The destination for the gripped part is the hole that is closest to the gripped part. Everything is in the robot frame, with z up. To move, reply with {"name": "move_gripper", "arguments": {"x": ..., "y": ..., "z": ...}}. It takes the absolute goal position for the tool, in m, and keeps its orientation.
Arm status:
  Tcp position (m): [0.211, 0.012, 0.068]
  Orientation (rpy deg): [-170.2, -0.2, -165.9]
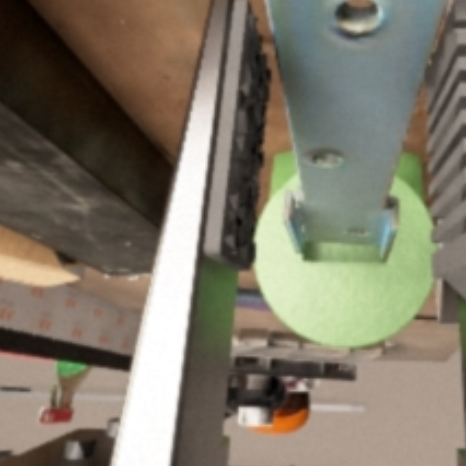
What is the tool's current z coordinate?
0.068 m
